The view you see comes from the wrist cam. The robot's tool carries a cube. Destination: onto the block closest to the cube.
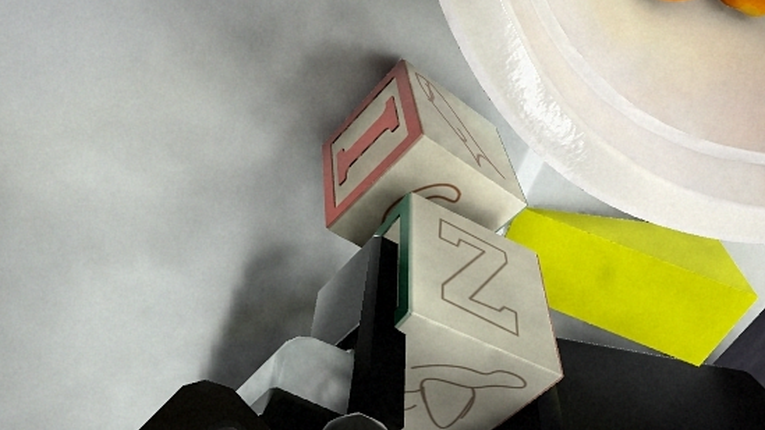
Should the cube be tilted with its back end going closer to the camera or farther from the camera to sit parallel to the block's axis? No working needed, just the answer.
farther
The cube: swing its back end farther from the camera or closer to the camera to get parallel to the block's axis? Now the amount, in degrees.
farther, 2.1 degrees
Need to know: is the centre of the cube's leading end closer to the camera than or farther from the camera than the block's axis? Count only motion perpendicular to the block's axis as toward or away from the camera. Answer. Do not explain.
farther
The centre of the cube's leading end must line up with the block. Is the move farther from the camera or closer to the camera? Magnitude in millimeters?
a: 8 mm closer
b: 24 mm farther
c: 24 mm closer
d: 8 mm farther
a
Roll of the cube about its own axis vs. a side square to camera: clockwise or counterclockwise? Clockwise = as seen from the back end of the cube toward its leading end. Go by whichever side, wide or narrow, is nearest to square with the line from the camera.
clockwise
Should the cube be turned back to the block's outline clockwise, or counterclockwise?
clockwise
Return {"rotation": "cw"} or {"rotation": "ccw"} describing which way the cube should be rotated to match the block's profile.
{"rotation": "cw"}
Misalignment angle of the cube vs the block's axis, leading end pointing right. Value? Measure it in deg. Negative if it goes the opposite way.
7.3
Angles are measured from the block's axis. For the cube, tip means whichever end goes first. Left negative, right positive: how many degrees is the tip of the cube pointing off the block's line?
7.3°
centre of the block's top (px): (427, 217)
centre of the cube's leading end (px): (434, 267)
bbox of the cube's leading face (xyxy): [335, 189, 538, 331]
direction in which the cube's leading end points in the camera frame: [0.04, -0.63, 0.77]
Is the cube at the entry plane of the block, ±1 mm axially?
no
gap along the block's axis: 6 mm
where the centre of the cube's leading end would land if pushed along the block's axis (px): (429, 246)
